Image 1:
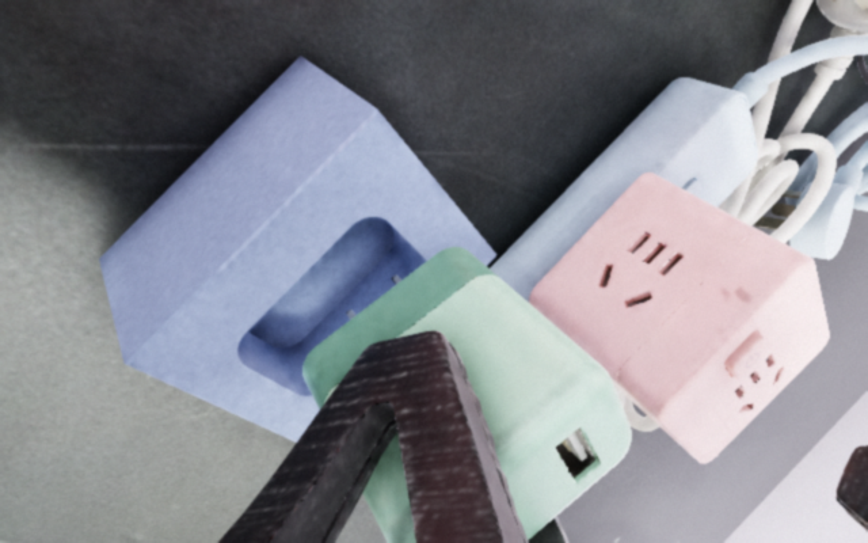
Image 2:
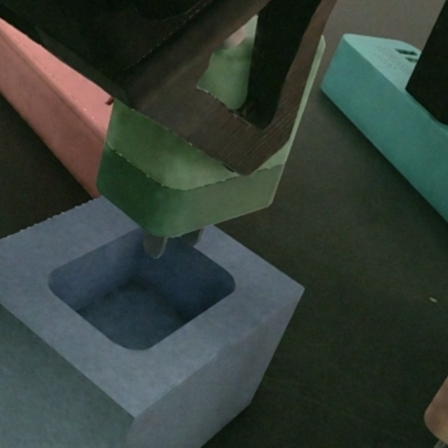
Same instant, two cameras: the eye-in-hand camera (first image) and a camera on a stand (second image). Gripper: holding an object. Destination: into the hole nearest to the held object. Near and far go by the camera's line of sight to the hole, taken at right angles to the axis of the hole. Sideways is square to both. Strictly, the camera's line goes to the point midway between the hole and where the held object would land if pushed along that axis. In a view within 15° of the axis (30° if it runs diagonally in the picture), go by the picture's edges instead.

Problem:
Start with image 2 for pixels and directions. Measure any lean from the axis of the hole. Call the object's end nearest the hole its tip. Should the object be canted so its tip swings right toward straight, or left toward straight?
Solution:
Left
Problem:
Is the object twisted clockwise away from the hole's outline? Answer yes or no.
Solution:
Yes
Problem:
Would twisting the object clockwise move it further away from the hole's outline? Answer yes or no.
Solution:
Yes
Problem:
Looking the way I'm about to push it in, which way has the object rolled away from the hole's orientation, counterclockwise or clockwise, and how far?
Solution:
Clockwise, 10°.
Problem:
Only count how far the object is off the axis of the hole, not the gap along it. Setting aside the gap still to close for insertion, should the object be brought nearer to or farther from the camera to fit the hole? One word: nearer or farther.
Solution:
nearer
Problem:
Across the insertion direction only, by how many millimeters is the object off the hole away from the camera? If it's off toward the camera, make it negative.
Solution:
+7.9 mm
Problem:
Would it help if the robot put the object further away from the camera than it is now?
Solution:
No
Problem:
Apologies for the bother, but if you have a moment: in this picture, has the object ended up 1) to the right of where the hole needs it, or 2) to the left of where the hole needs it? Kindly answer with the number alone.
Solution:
1
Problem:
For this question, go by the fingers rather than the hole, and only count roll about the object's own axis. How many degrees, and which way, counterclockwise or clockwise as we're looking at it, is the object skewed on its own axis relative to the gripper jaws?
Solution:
2 degrees clockwise
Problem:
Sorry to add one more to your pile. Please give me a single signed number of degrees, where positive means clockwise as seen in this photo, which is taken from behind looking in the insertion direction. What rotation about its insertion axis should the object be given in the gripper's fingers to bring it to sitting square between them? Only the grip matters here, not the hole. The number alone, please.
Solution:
-2
